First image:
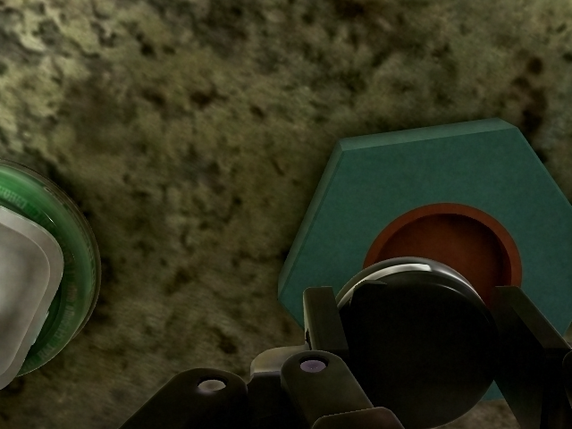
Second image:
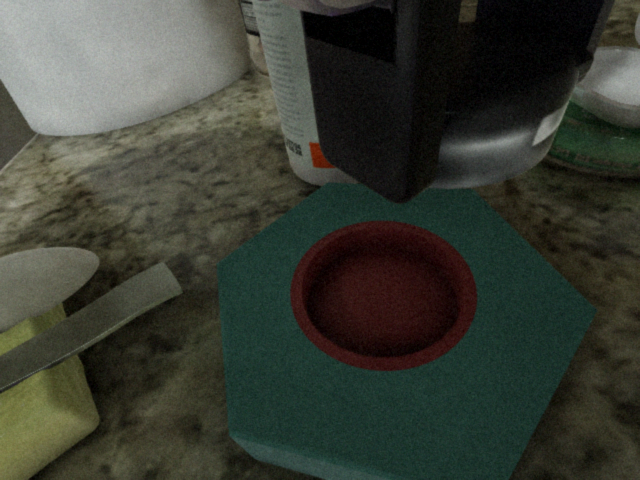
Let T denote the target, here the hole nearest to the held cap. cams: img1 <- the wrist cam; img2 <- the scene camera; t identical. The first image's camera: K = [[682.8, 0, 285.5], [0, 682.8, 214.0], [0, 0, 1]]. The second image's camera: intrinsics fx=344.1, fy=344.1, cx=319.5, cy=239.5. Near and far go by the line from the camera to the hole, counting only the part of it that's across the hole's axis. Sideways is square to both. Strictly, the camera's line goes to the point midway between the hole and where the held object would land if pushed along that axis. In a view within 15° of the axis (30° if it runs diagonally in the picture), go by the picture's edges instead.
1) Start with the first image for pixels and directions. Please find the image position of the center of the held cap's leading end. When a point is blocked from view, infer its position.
(405, 331)
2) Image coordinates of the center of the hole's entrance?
(441, 280)
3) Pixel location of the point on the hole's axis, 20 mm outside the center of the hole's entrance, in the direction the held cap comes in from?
(456, 307)
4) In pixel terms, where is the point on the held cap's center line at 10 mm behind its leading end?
(412, 349)
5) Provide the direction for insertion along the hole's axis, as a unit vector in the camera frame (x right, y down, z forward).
[0.01, -0.28, 0.96]
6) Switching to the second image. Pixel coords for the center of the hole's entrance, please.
(379, 282)
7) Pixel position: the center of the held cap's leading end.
(440, 129)
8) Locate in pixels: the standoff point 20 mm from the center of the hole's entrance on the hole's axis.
(378, 229)
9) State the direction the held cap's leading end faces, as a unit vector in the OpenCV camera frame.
[0.12, 0.69, 0.72]
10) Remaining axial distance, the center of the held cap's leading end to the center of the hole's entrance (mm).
37.8 mm
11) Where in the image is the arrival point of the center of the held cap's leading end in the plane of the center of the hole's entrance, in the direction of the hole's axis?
(425, 251)
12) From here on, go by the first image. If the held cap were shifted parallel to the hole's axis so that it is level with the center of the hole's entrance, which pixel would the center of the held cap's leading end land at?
(385, 276)
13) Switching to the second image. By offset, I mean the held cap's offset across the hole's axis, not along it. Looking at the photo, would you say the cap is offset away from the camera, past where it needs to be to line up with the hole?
Yes
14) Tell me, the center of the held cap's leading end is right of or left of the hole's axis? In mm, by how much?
12.0 mm right
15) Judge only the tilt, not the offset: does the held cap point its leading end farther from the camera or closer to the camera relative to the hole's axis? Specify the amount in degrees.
1° farther
